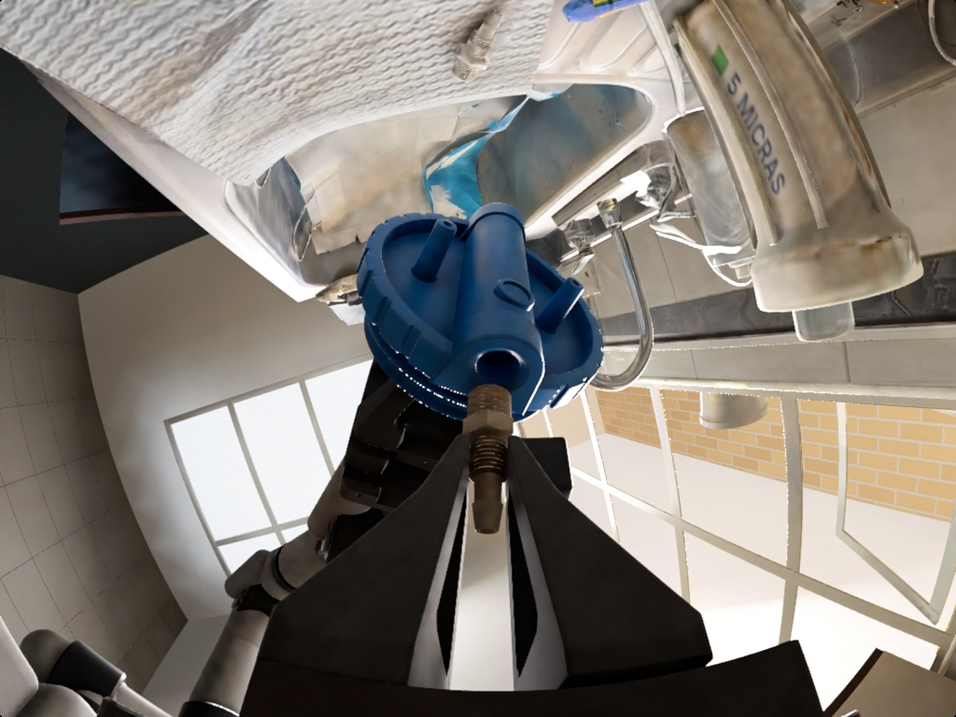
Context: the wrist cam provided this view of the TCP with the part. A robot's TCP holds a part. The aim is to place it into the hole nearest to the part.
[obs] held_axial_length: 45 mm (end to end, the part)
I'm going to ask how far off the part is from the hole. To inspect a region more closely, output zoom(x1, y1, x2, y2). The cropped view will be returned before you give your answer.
zoom(370, 280, 640, 550)
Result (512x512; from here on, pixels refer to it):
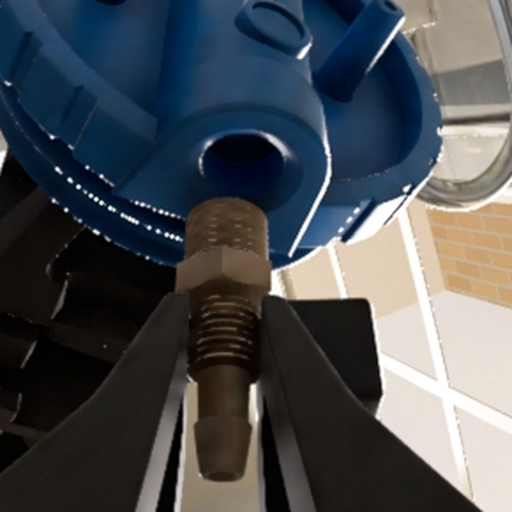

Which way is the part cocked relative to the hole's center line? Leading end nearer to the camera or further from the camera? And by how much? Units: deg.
nearer, 3 degrees

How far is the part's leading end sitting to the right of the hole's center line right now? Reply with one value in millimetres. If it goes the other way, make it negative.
-2

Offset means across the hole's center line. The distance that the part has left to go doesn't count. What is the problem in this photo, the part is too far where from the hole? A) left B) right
A

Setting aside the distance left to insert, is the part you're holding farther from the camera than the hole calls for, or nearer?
Farther

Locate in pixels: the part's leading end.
(226, 221)

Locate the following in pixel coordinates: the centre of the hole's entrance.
(242, 174)

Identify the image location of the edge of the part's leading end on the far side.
(226, 246)

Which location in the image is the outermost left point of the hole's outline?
(188, 174)

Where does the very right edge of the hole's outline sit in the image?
(296, 175)

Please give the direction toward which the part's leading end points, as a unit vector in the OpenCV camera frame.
[0.03, -0.70, 0.71]

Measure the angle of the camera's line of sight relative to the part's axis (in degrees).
50 degrees

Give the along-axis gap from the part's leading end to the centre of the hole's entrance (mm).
2 mm

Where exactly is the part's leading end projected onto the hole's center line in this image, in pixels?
(242, 182)

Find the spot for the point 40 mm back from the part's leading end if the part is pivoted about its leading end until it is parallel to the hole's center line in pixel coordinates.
(222, 439)

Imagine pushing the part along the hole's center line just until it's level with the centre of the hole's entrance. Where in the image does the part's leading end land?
(227, 214)
